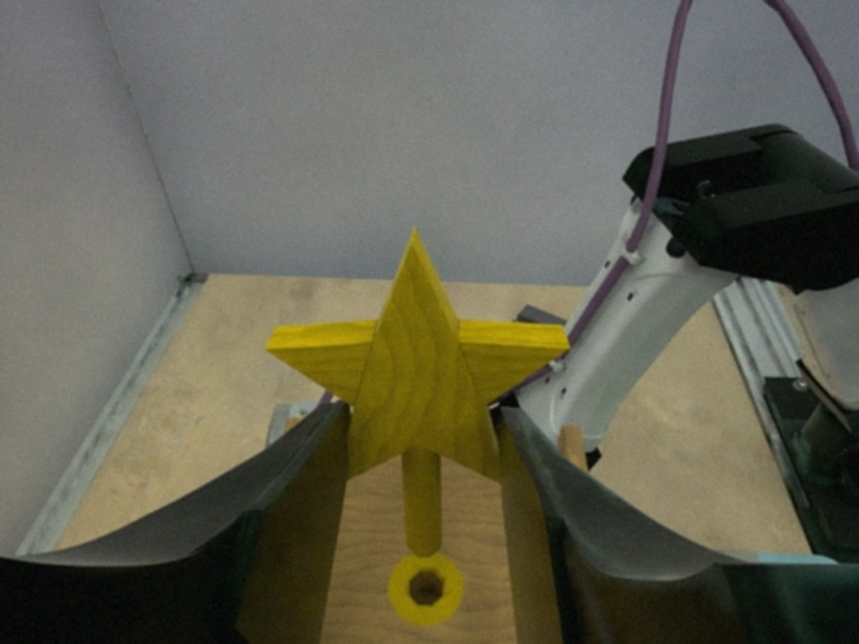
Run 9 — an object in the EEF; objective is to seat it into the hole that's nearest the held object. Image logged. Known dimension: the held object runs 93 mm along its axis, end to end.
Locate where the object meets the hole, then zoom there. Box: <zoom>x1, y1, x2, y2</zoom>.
<zoom>310, 424, 530, 644</zoom>
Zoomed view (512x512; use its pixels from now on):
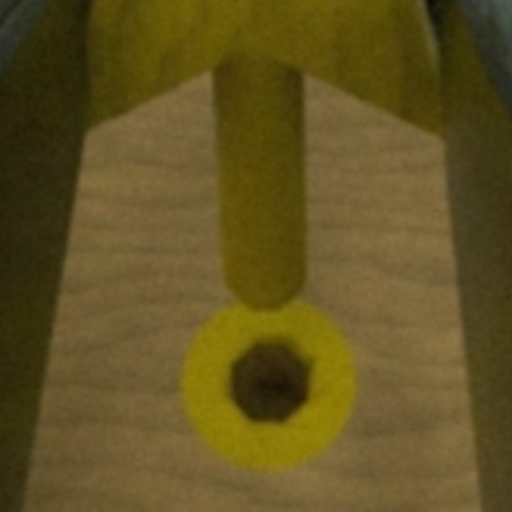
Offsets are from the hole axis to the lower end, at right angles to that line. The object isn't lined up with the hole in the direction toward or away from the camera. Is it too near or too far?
Too near
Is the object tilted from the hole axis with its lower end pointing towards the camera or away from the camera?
towards
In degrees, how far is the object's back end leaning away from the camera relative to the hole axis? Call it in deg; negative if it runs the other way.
+15
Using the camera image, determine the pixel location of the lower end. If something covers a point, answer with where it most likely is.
x=266, y=286
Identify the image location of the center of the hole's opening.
x=268, y=378
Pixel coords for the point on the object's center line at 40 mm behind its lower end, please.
x=256, y=23
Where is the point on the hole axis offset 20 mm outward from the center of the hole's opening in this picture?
x=265, y=311
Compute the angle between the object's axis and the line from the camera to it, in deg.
42°
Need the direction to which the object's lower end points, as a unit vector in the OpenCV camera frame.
[0.02, 0.89, 0.47]
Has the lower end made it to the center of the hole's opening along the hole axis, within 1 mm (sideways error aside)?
no
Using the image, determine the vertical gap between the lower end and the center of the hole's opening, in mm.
32 mm
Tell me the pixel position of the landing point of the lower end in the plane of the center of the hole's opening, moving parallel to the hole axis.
x=271, y=398
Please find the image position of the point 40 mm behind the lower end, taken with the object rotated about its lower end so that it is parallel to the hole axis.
x=256, y=98
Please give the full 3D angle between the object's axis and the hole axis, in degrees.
15°
